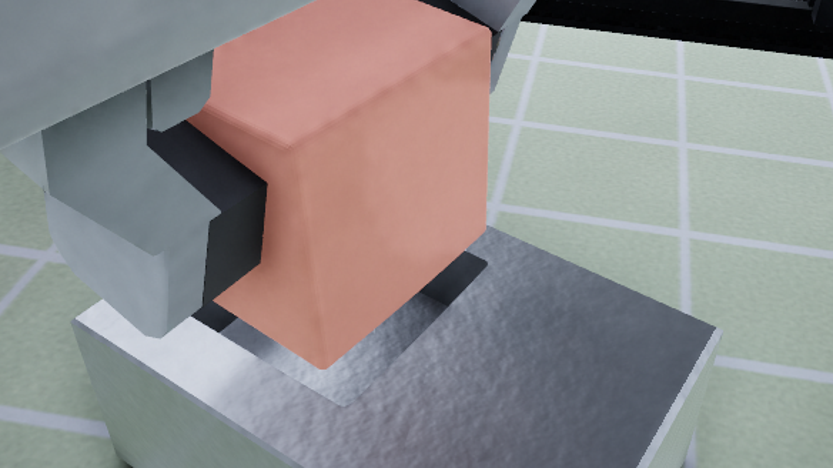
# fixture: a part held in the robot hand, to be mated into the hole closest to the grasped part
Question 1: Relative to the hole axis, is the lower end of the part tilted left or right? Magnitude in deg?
0°

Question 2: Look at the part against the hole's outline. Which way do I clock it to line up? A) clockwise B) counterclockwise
B
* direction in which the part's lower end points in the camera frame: [-0.07, 0.80, 0.60]
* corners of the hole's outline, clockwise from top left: (161, 299), (321, 183), (490, 262), (347, 411)

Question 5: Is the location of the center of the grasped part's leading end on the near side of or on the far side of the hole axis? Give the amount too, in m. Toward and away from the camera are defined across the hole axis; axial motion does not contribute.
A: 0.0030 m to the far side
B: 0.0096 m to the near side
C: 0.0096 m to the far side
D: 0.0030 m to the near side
B

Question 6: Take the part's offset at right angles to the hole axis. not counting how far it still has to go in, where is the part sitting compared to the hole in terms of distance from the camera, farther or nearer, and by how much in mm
nearer, 9.6 mm
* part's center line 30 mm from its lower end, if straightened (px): (299, 53)
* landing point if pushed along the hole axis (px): (325, 324)
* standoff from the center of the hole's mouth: 0.0171 m
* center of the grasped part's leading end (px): (317, 240)

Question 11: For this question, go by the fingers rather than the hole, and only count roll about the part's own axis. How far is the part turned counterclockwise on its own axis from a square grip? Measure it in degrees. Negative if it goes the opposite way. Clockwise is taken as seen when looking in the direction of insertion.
-1
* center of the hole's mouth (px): (332, 280)
